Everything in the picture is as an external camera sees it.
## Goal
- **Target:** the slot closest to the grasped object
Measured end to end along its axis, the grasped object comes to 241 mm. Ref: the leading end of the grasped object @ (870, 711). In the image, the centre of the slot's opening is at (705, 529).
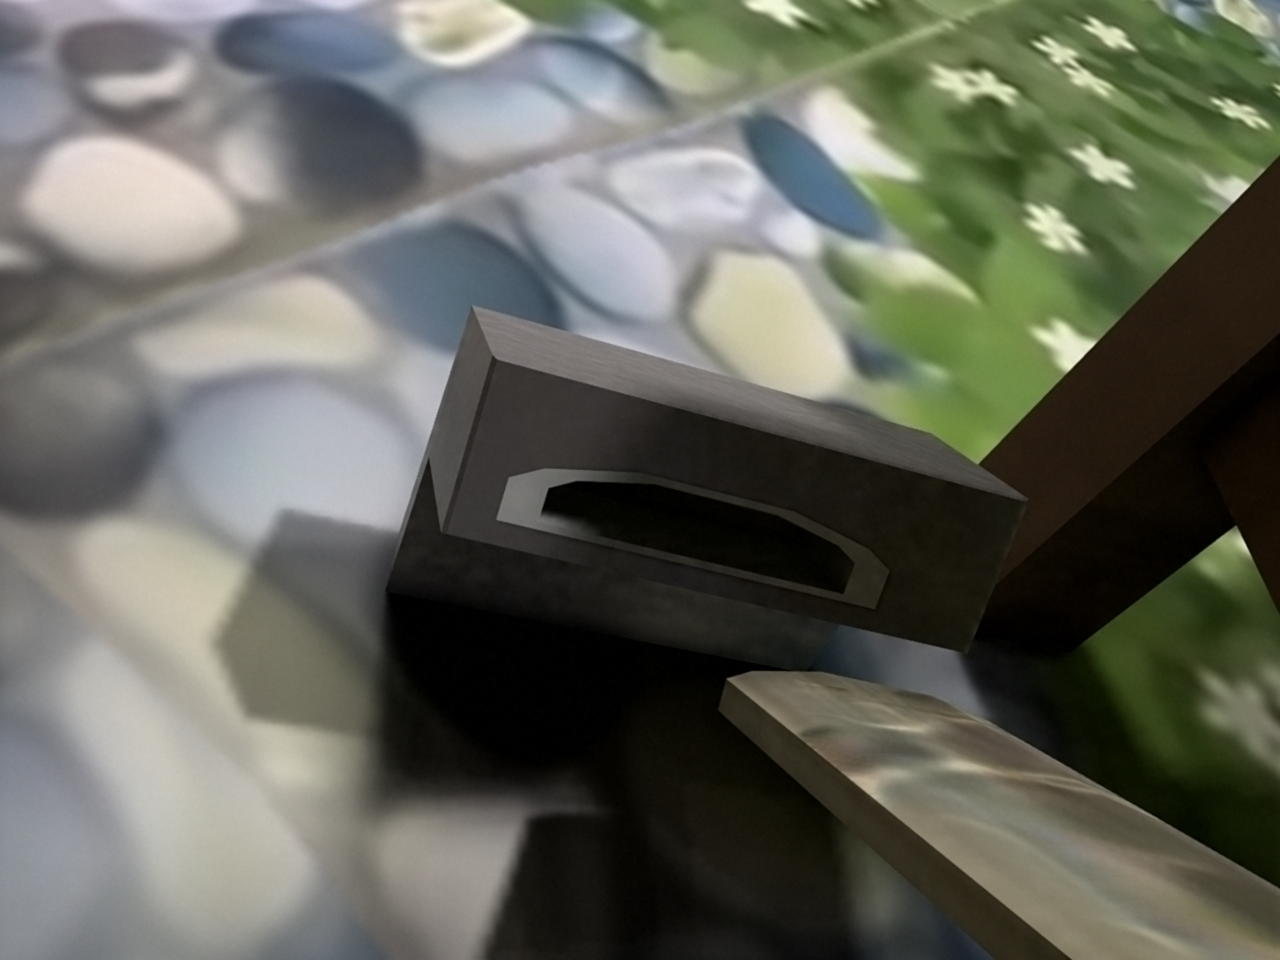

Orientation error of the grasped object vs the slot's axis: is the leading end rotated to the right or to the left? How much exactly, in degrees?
left, 4°

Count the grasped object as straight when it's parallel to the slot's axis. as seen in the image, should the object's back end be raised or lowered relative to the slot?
it should be lowered.

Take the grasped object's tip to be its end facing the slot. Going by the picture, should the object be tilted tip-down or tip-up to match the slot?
tip-up

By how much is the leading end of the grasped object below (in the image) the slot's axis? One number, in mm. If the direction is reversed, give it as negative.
28.2

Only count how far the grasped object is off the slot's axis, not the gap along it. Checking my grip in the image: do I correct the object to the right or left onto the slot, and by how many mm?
Left, 23.9 mm

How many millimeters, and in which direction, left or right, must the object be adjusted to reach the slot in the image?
23.9 mm, left
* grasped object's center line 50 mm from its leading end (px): (1056, 837)
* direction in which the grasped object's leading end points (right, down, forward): [-0.25, -0.11, 0.96]
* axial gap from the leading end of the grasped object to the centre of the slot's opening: 5.7 mm
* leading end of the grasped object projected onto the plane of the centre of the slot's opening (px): (856, 694)
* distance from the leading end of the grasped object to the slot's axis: 37.0 mm
